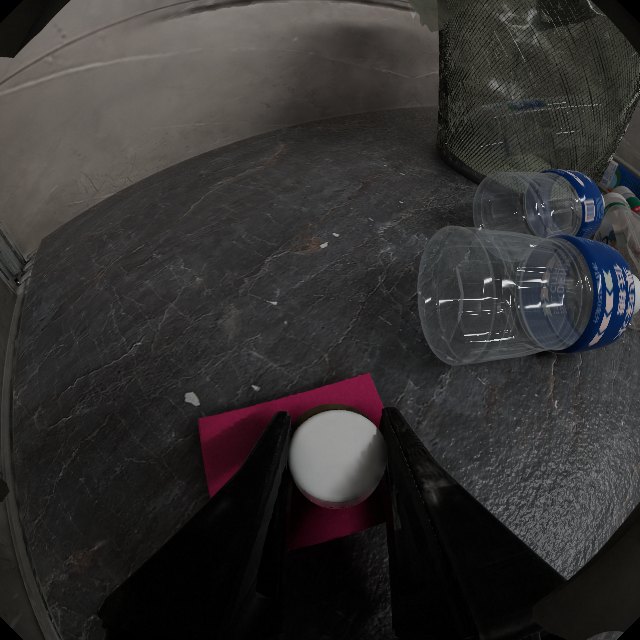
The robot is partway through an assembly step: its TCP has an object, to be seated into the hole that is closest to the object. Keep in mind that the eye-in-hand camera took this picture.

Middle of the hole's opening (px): [333, 448]
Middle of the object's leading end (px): [337, 466]
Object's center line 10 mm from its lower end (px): [337, 458]
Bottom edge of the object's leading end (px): [338, 509]
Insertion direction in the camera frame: [0.05, 0.60, 0.80]
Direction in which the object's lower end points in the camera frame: [0.04, 0.67, 0.74]
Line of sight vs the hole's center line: 12 deg
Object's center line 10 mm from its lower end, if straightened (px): [337, 461]
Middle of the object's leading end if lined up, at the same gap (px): [332, 443]
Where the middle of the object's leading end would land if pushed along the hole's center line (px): [337, 469]
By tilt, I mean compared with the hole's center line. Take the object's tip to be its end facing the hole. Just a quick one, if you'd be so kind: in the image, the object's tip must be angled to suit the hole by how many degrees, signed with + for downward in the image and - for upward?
-6°
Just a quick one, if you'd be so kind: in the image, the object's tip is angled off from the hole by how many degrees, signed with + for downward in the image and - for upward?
+6°
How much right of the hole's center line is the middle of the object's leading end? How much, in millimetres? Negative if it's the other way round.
1
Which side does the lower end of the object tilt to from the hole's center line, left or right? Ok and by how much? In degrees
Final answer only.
0 deg
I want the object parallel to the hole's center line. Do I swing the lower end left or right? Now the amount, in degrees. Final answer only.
0 deg
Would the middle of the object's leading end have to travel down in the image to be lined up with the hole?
No
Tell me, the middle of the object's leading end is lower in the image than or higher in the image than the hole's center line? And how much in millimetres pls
8 mm lower
